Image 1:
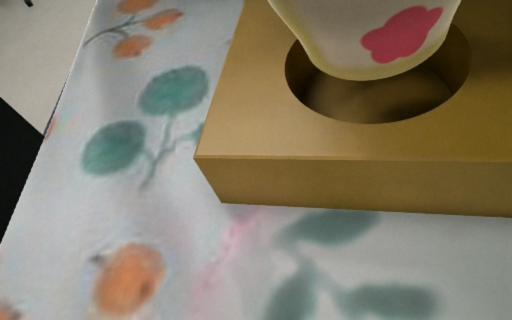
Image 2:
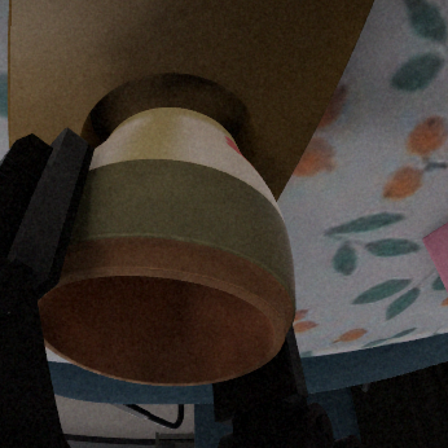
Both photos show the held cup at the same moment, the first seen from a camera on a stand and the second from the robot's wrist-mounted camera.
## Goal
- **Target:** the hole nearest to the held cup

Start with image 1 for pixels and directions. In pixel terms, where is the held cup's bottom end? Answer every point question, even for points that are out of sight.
(372, 34)
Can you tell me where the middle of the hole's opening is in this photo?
(371, 56)
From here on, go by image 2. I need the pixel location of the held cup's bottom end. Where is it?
(171, 165)
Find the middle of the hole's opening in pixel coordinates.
(169, 154)
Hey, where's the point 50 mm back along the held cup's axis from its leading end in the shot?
(155, 319)
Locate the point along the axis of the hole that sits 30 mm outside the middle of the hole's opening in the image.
(172, 228)
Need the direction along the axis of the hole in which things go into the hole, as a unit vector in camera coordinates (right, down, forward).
[0.03, -0.64, 0.76]
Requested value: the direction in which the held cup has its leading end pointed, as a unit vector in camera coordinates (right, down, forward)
[0.12, -0.62, 0.77]
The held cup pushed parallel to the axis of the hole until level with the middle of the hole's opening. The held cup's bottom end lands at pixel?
(171, 151)
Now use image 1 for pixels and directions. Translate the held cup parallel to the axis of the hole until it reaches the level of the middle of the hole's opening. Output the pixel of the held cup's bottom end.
(372, 53)
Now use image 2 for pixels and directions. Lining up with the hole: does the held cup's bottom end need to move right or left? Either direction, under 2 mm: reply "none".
none
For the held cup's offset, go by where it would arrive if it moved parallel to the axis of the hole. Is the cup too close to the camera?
Yes.
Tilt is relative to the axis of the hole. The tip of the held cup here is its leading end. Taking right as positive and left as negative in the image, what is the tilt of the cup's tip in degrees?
5°
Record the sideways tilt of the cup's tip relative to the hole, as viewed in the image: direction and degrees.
Right, 5°
